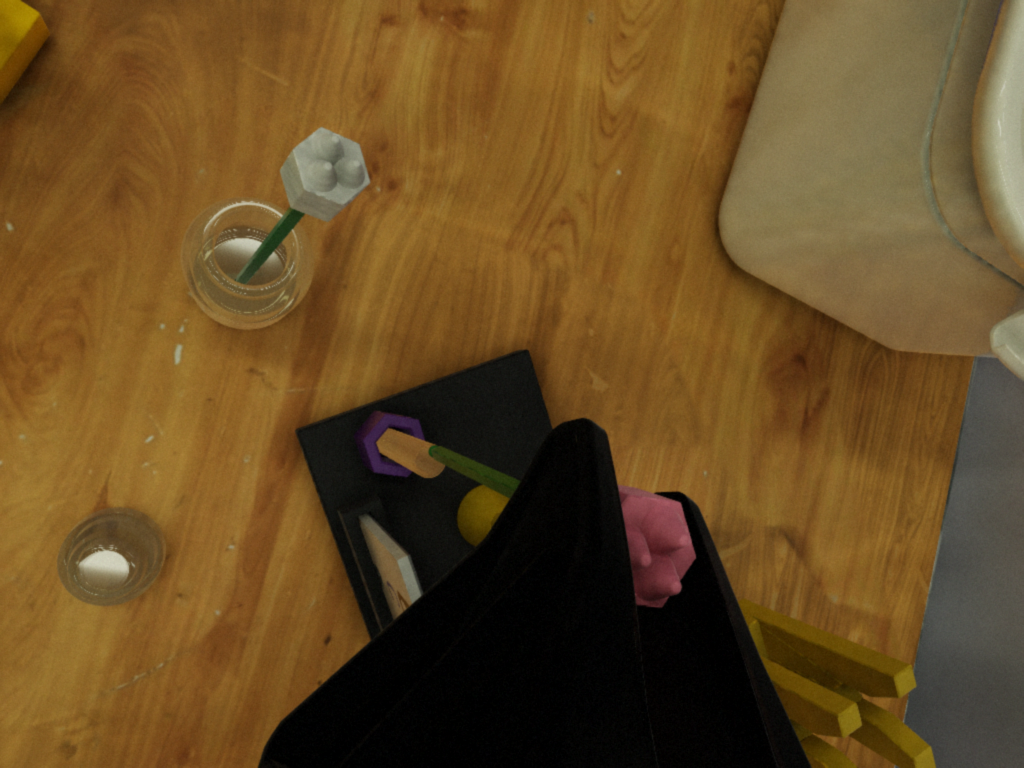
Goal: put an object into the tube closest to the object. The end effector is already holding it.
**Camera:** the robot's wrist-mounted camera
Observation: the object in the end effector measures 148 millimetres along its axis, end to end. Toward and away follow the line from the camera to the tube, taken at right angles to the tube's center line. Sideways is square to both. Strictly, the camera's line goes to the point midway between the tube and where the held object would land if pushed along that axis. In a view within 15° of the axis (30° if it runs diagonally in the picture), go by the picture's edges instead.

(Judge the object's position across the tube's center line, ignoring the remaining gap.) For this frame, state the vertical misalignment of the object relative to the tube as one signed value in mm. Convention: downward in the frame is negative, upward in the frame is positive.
+3.9 mm
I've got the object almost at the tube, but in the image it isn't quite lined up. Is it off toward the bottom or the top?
top
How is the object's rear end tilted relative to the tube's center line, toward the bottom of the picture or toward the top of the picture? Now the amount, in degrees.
1° down
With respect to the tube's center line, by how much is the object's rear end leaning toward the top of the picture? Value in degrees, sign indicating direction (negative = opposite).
-1
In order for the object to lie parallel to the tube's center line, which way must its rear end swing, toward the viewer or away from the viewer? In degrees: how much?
0°
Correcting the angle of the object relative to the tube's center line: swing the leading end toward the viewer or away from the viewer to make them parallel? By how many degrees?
0°
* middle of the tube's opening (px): [429, 461]
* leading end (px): [433, 450]
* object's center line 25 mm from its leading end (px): [453, 460]
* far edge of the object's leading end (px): [438, 452]
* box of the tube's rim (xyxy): [415, 446, 443, 475]
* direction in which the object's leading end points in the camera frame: [-0.37, -0.04, 0.93]
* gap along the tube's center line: 3.6 mm
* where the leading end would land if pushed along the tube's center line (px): [430, 449]
